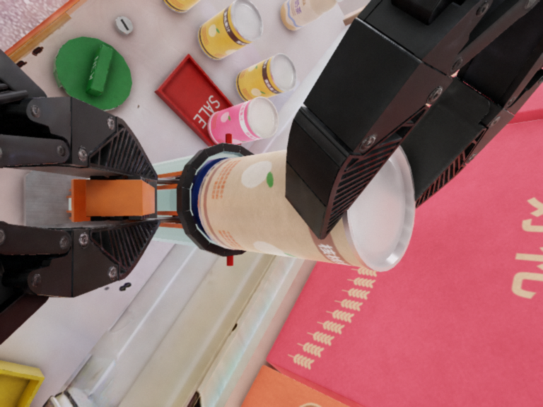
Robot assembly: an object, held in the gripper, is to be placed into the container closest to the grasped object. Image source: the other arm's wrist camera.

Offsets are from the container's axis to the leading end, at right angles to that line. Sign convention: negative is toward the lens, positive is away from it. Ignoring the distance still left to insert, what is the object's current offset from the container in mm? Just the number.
-3.3
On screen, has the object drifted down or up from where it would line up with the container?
Down
